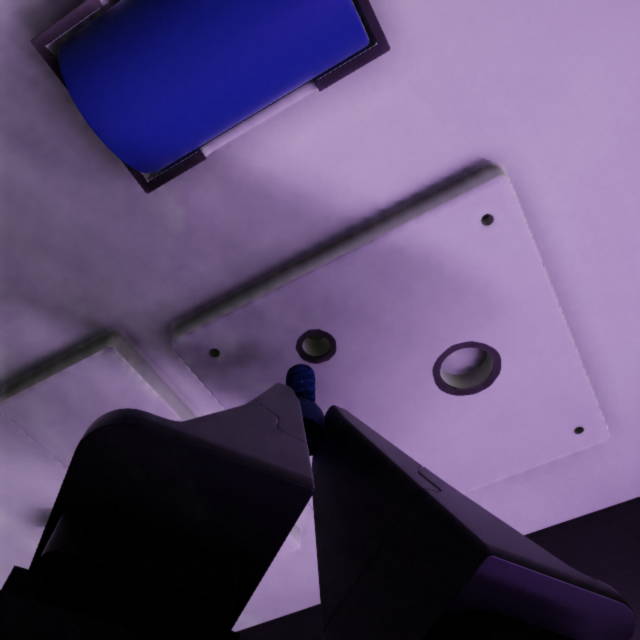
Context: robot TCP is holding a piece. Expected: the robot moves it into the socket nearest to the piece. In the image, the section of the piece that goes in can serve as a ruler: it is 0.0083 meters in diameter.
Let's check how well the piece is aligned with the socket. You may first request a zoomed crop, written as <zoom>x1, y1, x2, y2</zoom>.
<zoom>220, 310, 360, 450</zoom>
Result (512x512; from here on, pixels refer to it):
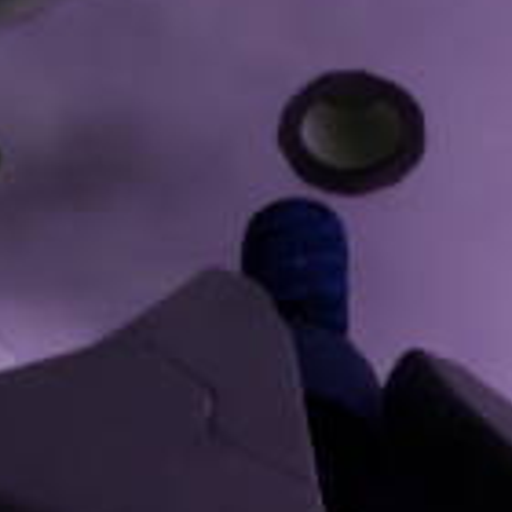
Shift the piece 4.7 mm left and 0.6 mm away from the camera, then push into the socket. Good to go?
Not yet. That move goes the wrong way. Tilt the piece's rear end 6 degrees away from the camera, pivoting on its leading end. Shift the piece 4.7 mm right and 0.6 mm away from the camera. Then slide it straight in.
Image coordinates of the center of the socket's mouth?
(352, 134)
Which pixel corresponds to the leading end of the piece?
(295, 242)
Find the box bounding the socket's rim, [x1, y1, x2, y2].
[300, 92, 404, 176]
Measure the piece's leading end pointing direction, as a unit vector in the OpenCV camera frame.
[-0.01, -0.45, 0.89]
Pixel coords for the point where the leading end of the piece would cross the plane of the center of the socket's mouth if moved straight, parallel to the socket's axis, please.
(297, 128)
